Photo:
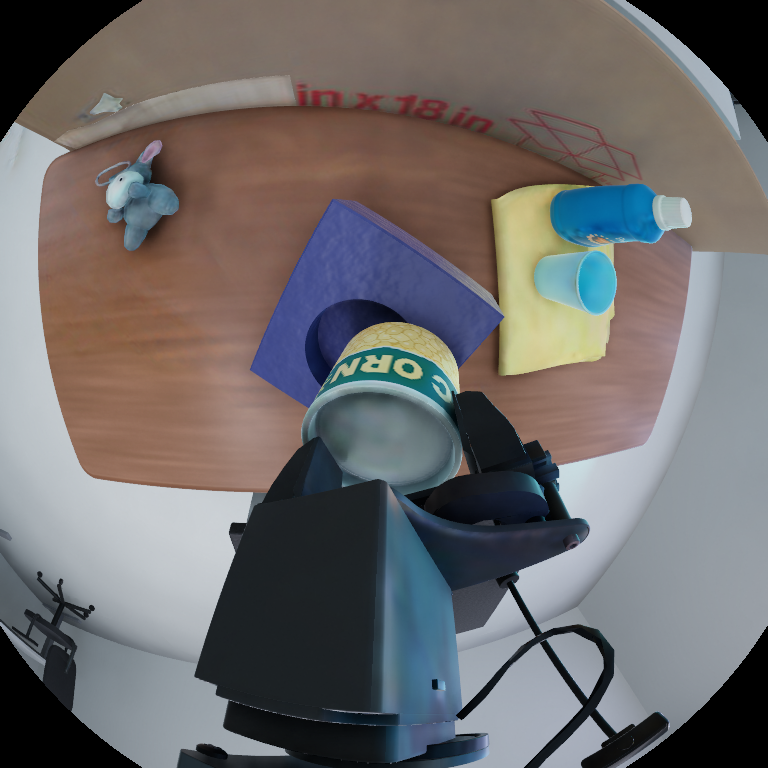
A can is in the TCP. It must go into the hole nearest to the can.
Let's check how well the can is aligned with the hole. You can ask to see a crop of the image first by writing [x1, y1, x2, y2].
[290, 230, 590, 530]
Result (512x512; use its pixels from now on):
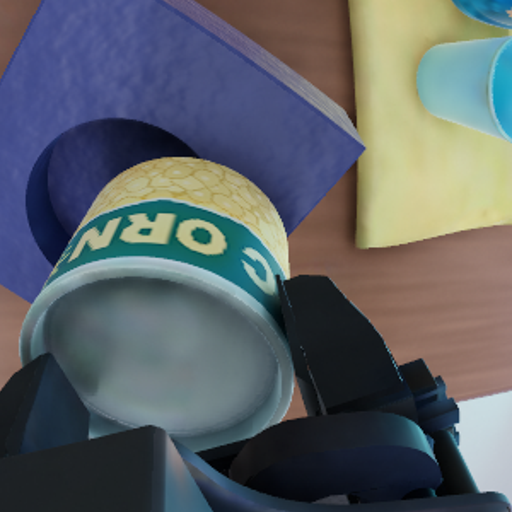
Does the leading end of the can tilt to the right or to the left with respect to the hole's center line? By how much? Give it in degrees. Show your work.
Leading end at (184, 251)
50 mm back along its center line: (158, 360)
If it were straight, that would be at (157, 355)
The difference has a component of 2.5 px to the right
At about 4.15 px/mm, that's 2.5 / 4.15 = 0.6 mm
Its tail end leans asin(0.6 / 50) = 1° that way, so its leading end points to the left
Answer: 1° left
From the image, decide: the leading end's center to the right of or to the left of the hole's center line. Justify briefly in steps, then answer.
Leading end at (184, 251), hole at (121, 217)
Gap along the axis ≈ 5.8 mm
Pushed straight in, it lands at (186, 242)
Its miss has a component of 70.2 px to the right
Scale that way ≈ 3.09 px/mm
Offset = 70.2 / 3.09 = 22.7 mm
Answer: Right
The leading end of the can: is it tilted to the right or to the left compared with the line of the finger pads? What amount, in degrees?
9° right
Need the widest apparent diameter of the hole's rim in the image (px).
204
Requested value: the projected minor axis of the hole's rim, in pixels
177
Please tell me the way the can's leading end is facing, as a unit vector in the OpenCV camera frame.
[0.16, -0.54, 0.83]
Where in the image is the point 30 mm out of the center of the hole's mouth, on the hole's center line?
(96, 265)
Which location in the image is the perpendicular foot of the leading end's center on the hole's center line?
(117, 225)
